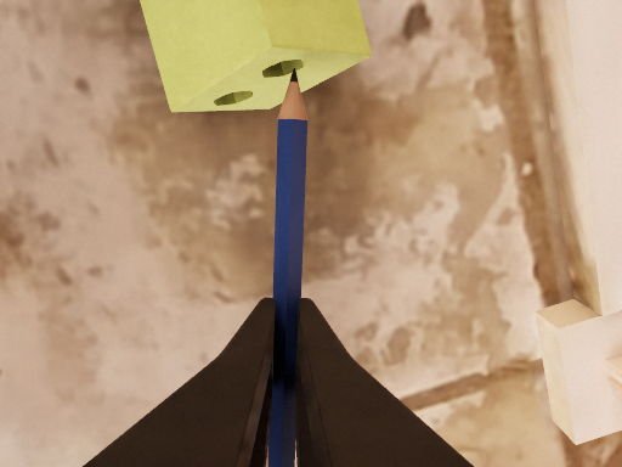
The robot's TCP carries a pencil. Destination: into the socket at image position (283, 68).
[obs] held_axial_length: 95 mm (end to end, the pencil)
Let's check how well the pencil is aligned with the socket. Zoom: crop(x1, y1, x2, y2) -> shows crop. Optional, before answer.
crop(180, 0, 400, 220)
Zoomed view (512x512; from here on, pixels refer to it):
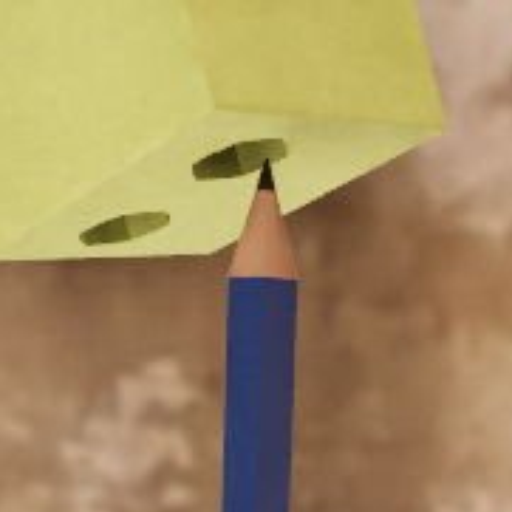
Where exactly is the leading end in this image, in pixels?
(267, 158)
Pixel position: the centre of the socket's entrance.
(241, 159)
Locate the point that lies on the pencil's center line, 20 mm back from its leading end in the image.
(259, 376)
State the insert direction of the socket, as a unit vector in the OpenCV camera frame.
[-0.26, -0.96, -0.03]
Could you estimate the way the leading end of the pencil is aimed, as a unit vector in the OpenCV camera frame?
[0.04, -0.99, -0.14]
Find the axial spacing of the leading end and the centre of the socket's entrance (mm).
2.6
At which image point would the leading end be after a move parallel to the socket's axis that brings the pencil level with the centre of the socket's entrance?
(259, 131)
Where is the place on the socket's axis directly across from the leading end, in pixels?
(248, 185)
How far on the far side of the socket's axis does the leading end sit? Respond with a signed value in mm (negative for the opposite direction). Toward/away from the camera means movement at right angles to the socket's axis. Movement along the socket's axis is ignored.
-7.0
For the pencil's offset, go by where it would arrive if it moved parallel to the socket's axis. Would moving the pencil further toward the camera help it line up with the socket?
No
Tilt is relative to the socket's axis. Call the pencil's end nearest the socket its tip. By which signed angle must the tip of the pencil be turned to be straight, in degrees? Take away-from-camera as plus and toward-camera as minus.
+6°
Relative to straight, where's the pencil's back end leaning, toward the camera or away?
It's leaning away from the camera.
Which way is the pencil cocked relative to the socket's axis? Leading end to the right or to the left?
right
